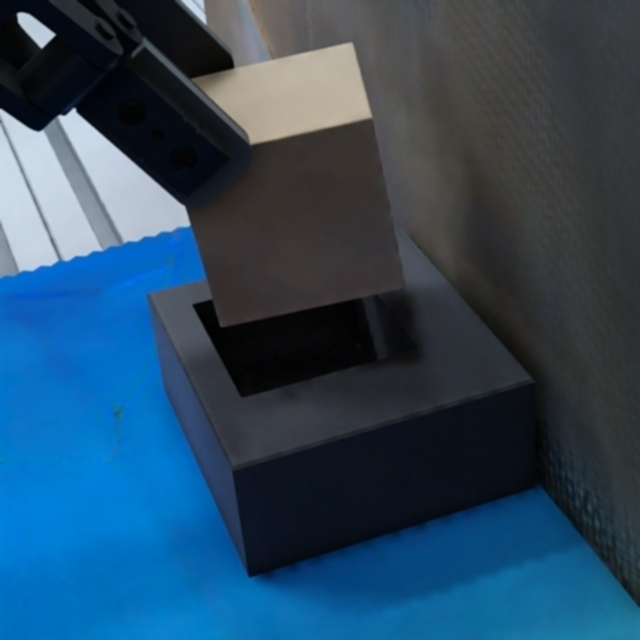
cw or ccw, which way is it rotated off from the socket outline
cw
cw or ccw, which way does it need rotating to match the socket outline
ccw
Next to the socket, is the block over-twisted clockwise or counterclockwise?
clockwise
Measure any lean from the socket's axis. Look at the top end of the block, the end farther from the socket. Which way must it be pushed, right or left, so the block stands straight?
Right
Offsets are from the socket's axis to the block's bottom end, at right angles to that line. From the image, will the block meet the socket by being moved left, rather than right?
Yes
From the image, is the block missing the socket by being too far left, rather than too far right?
No
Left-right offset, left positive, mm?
-3.6 mm
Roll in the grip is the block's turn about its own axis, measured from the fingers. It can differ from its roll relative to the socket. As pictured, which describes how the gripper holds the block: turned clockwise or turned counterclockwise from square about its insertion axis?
It's held turned clockwise from square.
